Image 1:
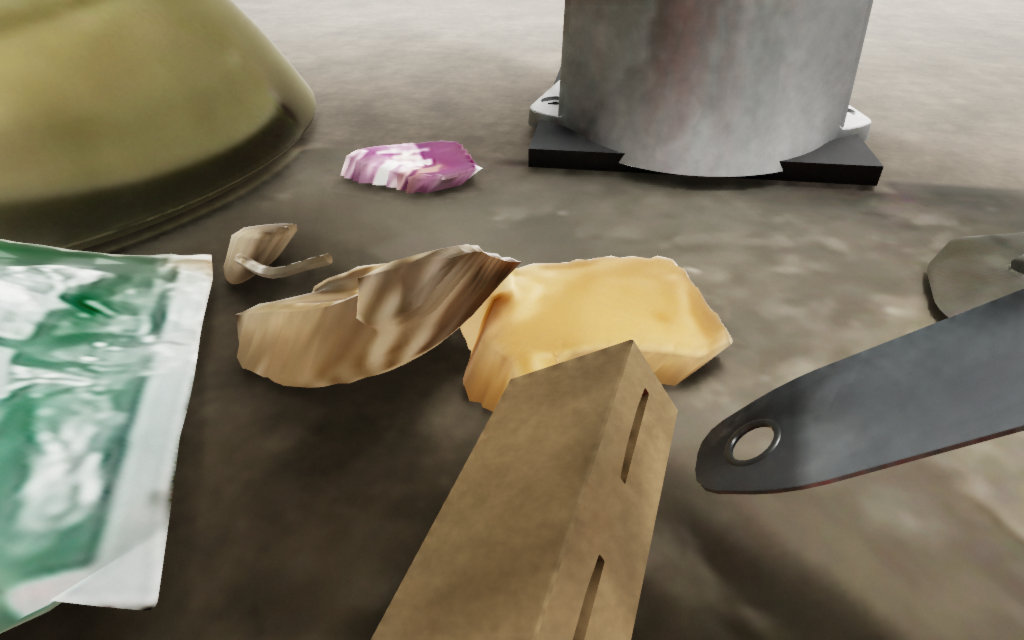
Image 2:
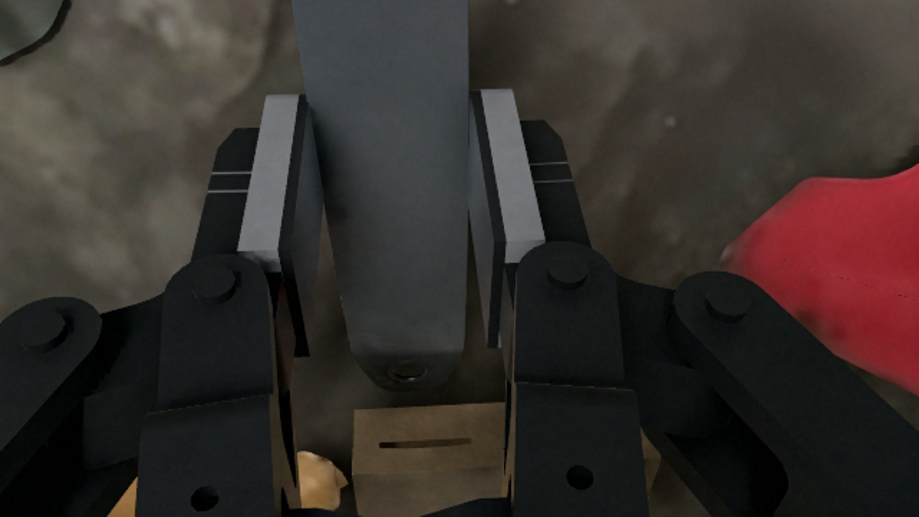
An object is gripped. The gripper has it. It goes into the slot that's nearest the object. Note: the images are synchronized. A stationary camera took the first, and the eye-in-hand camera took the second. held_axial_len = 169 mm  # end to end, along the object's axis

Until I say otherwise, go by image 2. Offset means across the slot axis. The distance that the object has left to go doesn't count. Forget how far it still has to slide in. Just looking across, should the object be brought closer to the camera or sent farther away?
closer
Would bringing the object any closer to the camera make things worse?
No
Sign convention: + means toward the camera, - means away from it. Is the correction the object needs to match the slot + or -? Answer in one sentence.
The correction is +.
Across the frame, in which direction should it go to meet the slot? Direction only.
right
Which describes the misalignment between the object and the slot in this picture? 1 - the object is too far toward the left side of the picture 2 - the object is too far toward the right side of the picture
1
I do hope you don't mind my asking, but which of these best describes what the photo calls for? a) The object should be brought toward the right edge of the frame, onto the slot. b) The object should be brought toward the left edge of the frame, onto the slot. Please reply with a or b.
a
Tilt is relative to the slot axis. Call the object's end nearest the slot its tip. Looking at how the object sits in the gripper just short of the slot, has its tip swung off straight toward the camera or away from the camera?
Its tip has swung 9° away from the camera.
